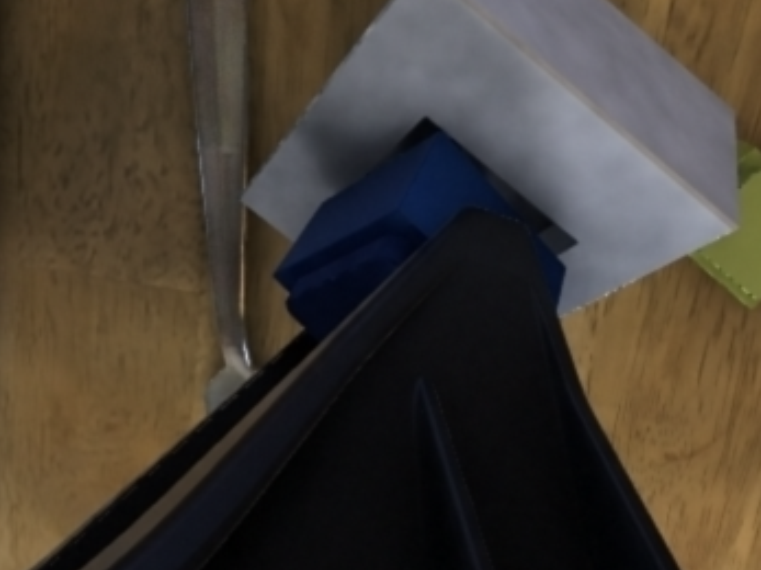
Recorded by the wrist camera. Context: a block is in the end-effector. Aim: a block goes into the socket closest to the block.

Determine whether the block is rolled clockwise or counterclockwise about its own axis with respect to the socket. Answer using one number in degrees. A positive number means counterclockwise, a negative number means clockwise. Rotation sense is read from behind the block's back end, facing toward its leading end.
-10.3
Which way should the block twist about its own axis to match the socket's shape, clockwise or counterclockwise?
counterclockwise
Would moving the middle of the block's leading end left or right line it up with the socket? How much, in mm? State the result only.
right, 0.6 mm
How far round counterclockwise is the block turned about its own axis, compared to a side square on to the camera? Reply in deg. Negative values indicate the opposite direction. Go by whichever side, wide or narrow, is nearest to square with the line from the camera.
-29.9
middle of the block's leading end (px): (437, 232)
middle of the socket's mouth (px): (444, 225)
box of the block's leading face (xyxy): [321, 129, 568, 314]
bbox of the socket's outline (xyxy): [330, 115, 579, 314]
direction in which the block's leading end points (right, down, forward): [0.37, -0.56, 0.74]
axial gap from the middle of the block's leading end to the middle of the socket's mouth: 2.3 mm
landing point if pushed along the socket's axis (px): (441, 224)
